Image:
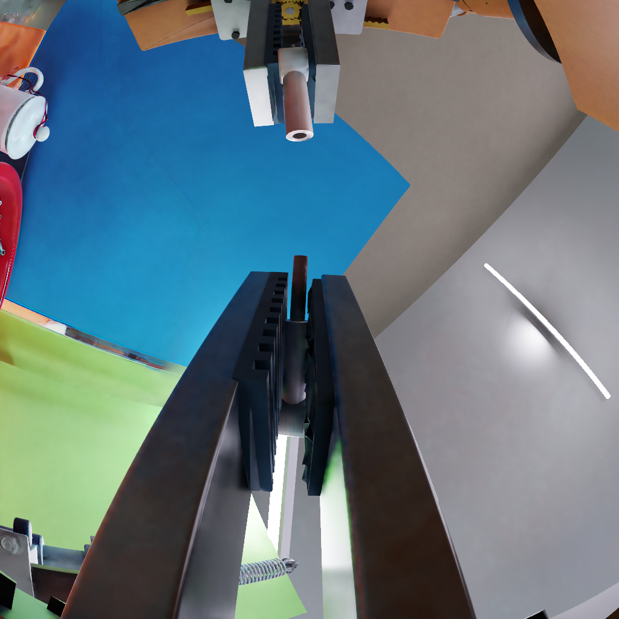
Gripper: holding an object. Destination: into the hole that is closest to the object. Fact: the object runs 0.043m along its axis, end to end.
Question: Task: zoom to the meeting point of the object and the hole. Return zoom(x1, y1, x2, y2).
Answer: zoom(160, 100, 510, 450)
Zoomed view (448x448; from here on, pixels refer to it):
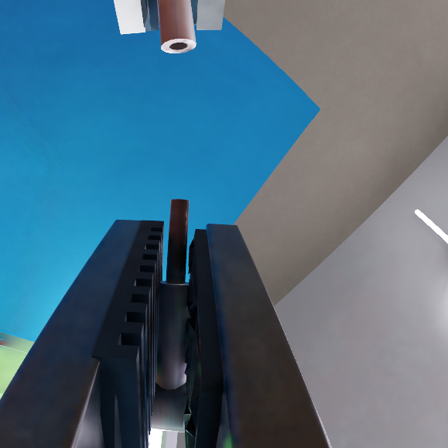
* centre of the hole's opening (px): [178, 45]
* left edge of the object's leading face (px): [170, 198]
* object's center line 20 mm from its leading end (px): [174, 311]
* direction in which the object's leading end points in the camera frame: [0.06, -1.00, -0.07]
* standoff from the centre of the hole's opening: 28.6 mm
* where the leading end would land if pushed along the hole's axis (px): [174, 51]

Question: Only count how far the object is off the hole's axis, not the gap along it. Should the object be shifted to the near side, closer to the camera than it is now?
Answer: Yes

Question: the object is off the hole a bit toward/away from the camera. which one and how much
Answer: away, 2.1 mm

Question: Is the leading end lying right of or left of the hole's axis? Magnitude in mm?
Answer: 0.9 mm left

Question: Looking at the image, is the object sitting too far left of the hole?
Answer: Yes
